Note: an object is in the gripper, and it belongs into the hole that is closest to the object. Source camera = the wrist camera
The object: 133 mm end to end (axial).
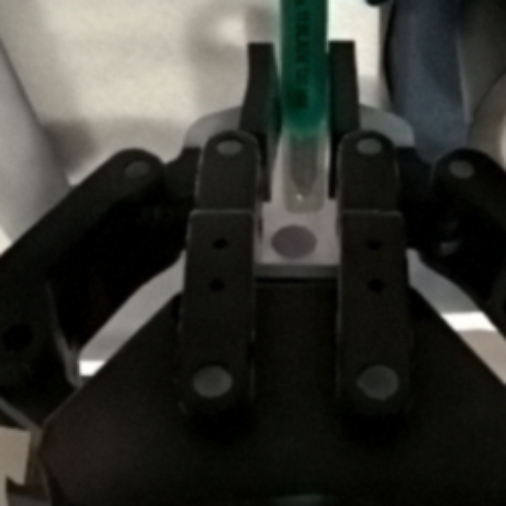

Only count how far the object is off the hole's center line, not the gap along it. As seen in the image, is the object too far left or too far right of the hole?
Too far right
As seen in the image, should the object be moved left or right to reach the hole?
Left
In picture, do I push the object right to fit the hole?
No
